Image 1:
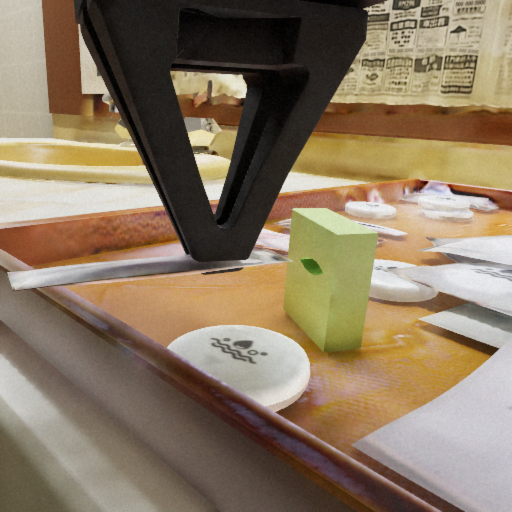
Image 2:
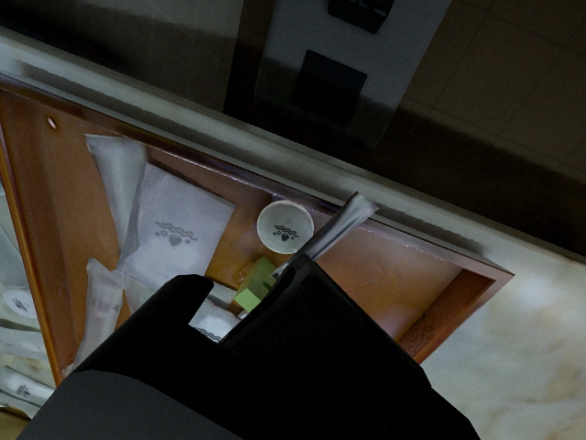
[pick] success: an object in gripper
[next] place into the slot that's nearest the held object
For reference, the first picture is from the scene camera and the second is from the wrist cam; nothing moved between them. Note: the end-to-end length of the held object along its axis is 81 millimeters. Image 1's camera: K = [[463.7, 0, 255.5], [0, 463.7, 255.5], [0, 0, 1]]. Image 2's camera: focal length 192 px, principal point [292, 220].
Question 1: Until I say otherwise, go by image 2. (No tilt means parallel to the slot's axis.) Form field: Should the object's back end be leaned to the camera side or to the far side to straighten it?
The back end should be leaned 2° to the far side.

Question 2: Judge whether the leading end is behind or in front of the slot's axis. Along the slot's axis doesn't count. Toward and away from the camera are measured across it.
in front

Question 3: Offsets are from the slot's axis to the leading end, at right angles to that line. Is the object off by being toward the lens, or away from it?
Toward the lens, 5.2 mm.

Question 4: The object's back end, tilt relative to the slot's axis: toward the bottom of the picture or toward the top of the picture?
up

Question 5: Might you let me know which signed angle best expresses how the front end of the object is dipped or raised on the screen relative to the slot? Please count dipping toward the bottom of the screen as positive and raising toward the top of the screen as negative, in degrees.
+6°
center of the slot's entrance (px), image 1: [311, 265]
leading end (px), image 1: [281, 254]
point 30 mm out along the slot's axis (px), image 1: [228, 270]
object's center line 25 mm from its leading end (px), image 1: [211, 261]
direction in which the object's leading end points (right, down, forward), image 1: [0.90, -0.09, 0.44]
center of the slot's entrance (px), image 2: [269, 287]
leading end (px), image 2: [278, 282]
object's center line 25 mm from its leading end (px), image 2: [302, 260]
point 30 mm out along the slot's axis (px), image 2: [299, 266]
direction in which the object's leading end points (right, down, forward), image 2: [-0.65, 0.68, 0.34]
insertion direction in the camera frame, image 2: [-0.73, 0.61, 0.33]
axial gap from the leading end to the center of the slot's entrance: 12.2 mm
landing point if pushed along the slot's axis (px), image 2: [266, 291]
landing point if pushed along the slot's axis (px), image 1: [314, 253]

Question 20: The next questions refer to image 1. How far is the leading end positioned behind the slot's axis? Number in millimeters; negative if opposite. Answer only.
-3.0
